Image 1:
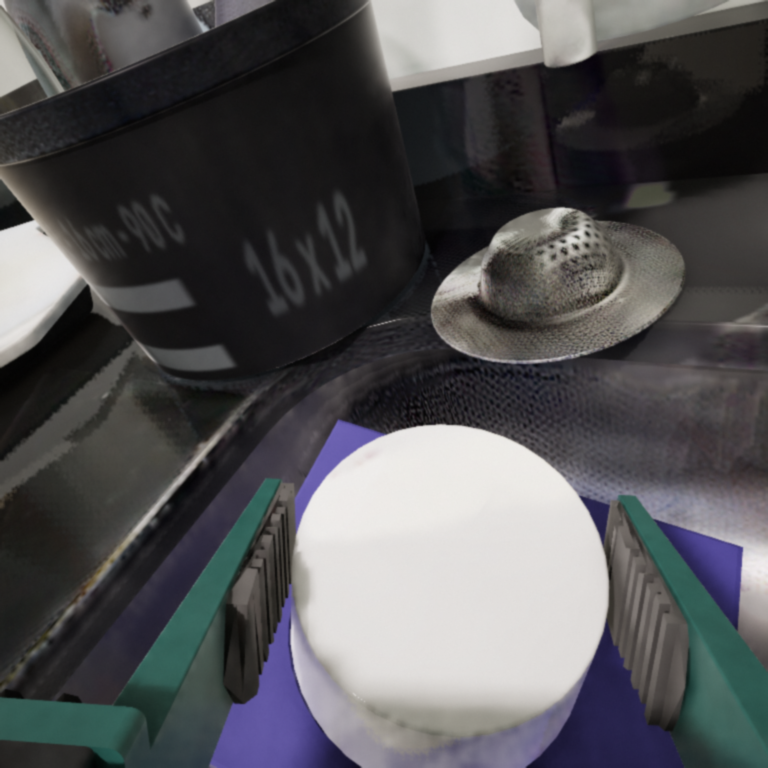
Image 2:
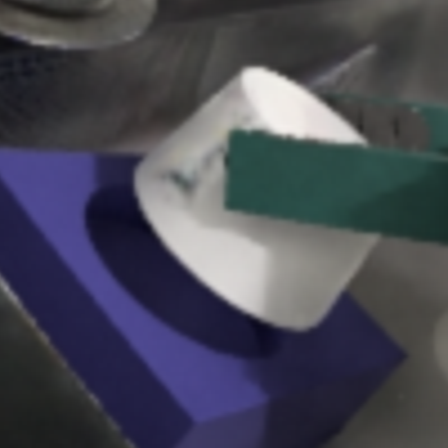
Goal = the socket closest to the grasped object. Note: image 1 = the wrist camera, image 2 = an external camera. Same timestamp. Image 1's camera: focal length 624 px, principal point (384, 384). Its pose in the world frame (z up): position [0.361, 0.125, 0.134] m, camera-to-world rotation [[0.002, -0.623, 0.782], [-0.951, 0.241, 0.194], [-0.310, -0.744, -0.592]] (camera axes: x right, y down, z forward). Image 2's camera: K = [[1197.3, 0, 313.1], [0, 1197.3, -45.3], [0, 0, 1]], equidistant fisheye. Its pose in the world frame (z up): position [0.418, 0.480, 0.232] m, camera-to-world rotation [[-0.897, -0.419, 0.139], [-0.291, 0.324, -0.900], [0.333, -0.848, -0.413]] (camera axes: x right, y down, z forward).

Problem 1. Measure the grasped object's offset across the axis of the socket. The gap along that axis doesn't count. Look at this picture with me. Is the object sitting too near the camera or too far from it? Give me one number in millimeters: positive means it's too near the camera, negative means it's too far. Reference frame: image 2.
-2.7 mm
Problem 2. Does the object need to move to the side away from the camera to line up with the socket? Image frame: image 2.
No
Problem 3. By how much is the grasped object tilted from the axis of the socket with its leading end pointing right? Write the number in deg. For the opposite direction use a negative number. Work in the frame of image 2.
-3.0
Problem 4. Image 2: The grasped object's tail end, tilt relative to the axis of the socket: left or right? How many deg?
3.0° right
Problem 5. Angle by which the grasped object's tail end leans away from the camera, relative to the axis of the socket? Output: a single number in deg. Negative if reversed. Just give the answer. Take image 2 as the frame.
2.1
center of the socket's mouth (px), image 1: (425, 620)
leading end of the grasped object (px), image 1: (436, 620)
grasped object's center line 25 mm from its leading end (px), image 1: (441, 592)
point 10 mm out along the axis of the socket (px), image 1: (425, 609)
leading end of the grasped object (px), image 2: (230, 241)
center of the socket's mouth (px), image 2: (189, 268)
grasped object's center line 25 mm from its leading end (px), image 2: (276, 190)
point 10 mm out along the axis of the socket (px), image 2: (206, 247)
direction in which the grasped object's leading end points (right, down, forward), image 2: [-0.63, 0.76, 0.16]
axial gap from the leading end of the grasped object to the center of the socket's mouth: 16.2 mm
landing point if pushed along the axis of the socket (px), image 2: (203, 275)
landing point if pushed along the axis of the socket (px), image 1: (435, 638)
